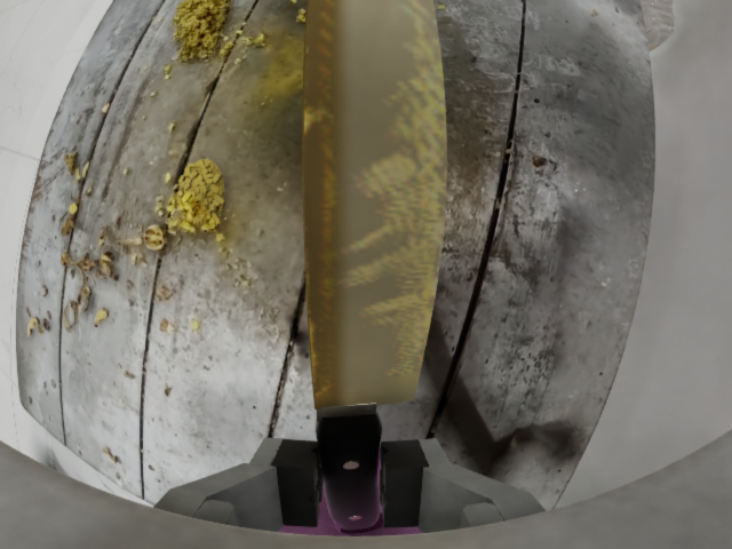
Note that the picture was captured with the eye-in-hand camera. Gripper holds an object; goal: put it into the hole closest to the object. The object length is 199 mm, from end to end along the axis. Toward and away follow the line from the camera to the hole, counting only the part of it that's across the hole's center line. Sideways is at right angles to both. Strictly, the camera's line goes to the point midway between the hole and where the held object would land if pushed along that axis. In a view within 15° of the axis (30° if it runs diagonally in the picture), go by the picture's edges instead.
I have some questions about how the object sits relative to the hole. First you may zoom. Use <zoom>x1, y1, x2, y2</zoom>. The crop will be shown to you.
<zoom>260, 399, 410, 549</zoom>
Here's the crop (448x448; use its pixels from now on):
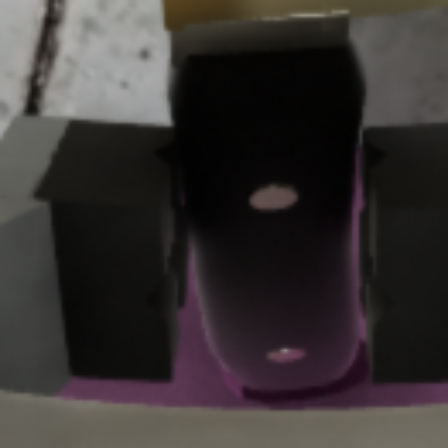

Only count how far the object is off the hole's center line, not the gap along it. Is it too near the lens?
Yes

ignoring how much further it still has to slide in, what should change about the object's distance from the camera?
make it farther

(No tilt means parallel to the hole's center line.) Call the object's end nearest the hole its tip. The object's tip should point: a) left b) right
b

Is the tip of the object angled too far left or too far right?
Too far left

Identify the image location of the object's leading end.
[285, 360]

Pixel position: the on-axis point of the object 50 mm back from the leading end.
[278, 194]

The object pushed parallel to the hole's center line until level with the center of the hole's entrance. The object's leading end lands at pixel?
[291, 369]

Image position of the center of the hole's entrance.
[296, 354]
